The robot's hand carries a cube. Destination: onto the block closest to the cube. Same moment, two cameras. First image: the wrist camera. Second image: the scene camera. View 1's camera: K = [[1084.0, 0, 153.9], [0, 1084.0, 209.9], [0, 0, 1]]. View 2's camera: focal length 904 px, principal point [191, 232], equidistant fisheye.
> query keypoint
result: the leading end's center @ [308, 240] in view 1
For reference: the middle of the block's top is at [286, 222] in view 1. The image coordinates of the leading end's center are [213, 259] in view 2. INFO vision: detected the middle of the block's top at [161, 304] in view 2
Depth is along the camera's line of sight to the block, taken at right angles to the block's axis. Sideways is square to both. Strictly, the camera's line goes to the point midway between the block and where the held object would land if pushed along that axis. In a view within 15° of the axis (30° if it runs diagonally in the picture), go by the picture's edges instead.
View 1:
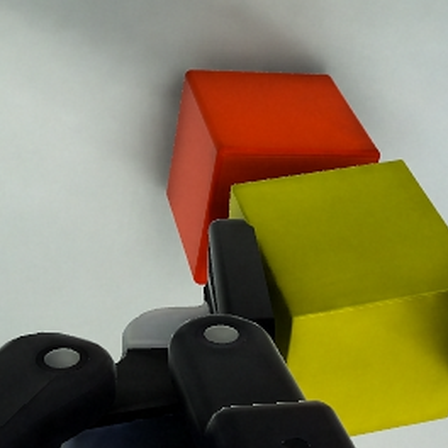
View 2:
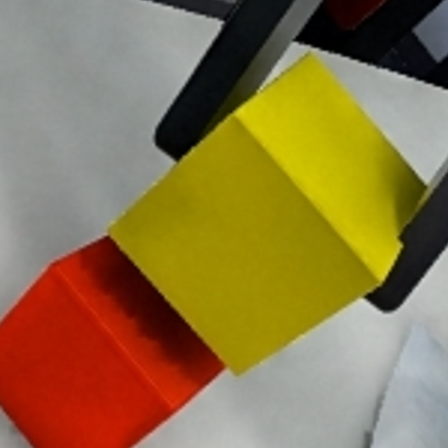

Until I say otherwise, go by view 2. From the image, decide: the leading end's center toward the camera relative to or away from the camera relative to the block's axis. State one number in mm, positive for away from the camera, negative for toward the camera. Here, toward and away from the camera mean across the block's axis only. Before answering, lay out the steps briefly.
View 2: leading end at [213, 259], block at [161, 304]
View 1: leading end at [308, 240], block at [286, 222]
Let g be the gap along the axis, d the offset away from view 2's camera, and s the offset downward in view 2
s ≈ 0.3 mm
In view 2 it looks 10.8 mm out along the axis: 0.8 g + 0.6 d = 10.8
In view 1 it looks 4.3 mm out along the axis: 0.64 g - 0.69 d + 0.35 s = 4.3
Solving: g = 10.7 mm, d = 3.8 mm
Answer: 3.8
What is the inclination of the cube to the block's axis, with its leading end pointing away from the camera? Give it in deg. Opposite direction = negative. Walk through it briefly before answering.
Leading end at [213, 259]
20 mm back along its center line: [298, 192]
If it were straight, that would be at [297, 182]
The difference has a component of 5.2 px toward the camera
At about 2.91 px/mm, that's 5.2 / 2.91 = 1.8 mm
Its rear end leans asin(1.8 / 20) = 5° that way, so its leading end points away from the camera
Answer: 5
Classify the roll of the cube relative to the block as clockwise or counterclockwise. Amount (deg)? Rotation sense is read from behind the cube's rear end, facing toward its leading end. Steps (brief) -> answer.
Across its leading end, its midline runs from [152, 190] to [273, 327]
Matched to the block, that would run from [158, 186] to [268, 333]
So it's rolled about 8° counterclockwise
Answer: 8 degrees counterclockwise
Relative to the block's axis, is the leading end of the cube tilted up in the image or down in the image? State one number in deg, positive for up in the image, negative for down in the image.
3
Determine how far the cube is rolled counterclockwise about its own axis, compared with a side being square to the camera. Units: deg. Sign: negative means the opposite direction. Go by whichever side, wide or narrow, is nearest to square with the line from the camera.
6
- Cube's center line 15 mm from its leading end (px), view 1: [340, 302]
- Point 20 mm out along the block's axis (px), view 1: [321, 293]
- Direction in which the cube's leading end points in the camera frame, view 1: [-0.23, -0.63, 0.74]
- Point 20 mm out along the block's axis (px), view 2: [240, 231]
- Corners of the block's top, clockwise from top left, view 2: [50, 260], [150, 211], [258, 341], [175, 414]
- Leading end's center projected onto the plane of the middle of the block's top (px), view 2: [173, 296]
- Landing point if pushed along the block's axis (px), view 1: [290, 204]
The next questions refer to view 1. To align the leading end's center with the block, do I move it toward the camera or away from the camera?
Away
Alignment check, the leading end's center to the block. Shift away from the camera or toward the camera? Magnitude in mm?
3.2 mm away
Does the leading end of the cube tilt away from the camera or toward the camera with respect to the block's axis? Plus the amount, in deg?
6 degrees toward
